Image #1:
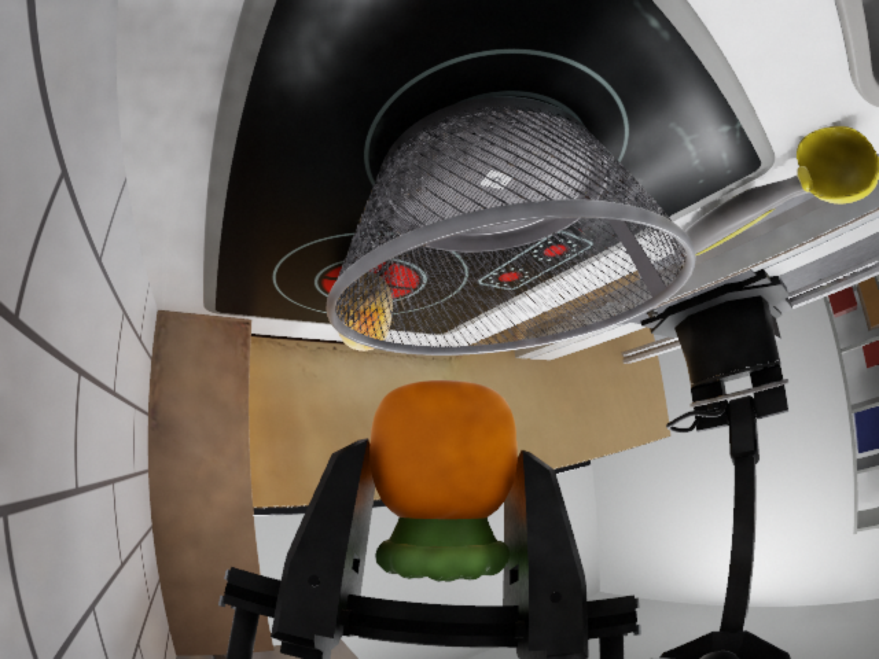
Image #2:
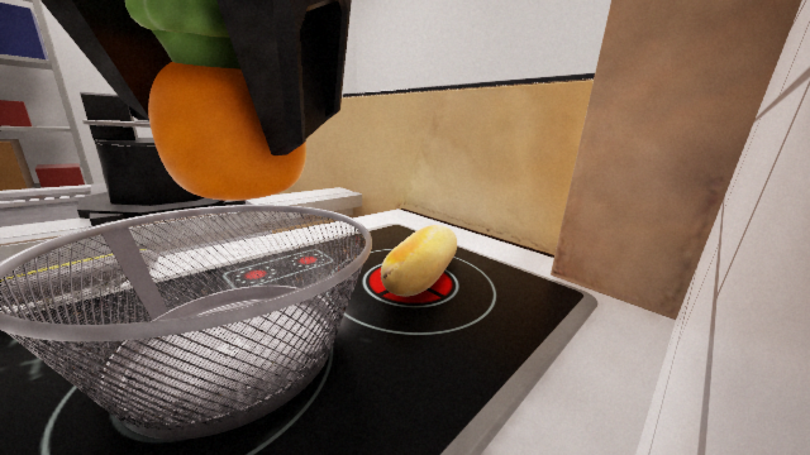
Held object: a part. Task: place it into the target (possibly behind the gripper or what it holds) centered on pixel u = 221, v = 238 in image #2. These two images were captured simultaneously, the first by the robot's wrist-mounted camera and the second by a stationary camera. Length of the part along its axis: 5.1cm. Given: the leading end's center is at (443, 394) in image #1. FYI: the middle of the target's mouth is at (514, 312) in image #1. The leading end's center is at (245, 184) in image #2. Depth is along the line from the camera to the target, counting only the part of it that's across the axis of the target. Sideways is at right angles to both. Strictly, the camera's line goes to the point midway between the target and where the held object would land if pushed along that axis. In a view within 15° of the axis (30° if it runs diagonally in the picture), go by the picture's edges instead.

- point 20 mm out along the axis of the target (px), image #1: (522, 370)
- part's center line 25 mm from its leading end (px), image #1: (443, 482)
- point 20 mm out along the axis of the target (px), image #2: (213, 191)
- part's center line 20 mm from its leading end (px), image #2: (234, 121)
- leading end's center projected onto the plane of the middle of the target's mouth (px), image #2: (255, 258)
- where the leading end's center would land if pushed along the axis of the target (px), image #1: (436, 305)

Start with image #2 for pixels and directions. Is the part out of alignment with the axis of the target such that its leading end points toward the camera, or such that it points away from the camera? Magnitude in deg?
10° away

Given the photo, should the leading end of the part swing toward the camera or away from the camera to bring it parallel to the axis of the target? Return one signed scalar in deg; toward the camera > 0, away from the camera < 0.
+10

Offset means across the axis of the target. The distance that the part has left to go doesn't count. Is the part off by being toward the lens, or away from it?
Toward the lens, 26.9 mm.

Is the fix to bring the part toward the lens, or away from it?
Away from the lens, 26.9 mm.

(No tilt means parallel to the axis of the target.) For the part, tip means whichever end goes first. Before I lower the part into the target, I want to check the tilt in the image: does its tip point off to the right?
Yes

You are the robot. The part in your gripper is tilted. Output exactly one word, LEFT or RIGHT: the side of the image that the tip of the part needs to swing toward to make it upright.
LEFT

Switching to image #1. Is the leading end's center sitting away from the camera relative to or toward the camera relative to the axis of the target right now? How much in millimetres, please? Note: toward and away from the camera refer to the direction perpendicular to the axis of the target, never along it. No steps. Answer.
15.2 mm toward
